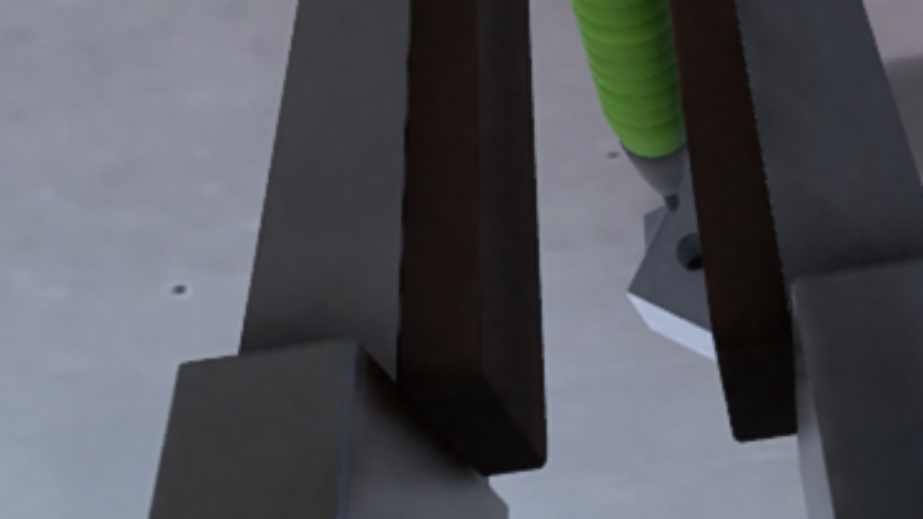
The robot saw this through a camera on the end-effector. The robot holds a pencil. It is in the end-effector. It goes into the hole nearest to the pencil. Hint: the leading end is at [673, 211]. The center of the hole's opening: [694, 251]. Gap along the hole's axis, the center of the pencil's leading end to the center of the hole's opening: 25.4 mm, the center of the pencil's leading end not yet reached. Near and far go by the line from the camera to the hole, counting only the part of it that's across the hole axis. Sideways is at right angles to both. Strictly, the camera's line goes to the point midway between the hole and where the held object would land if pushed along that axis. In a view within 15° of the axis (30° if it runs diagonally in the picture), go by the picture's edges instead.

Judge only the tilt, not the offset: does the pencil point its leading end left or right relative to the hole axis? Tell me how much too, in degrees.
5° left
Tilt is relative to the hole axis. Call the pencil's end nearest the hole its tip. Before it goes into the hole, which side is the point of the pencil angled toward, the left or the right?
It's angled toward the left.
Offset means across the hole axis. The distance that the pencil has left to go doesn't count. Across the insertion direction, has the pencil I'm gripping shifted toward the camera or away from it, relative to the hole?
It has shifted toward the camera.
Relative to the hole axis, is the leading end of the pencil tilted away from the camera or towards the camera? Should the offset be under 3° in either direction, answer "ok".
towards
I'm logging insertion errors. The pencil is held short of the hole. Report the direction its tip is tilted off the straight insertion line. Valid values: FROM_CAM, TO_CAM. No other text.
TO_CAM
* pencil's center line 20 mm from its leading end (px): [657, 133]
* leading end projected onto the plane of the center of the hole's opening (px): [699, 269]
